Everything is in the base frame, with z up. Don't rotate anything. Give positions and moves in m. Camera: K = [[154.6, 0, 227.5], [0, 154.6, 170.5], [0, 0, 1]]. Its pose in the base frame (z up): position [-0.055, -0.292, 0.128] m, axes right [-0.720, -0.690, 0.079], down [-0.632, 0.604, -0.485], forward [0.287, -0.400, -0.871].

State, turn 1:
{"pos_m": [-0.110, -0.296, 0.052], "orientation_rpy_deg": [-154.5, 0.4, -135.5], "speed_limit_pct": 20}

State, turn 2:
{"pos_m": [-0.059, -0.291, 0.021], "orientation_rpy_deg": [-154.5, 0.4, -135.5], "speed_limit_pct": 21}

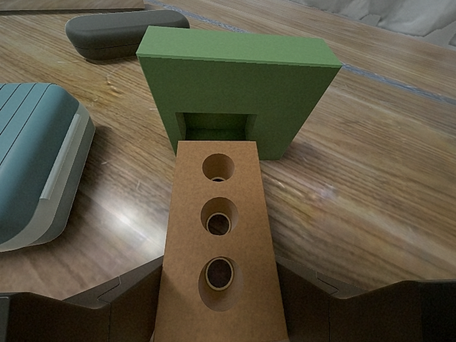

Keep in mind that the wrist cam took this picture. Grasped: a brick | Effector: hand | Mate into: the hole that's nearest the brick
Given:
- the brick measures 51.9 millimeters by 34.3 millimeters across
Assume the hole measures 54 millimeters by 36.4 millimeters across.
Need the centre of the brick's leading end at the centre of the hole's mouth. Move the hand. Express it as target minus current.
[0.011, -0.009, 0.009]
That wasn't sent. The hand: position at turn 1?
[-0.110, -0.296, 0.052]
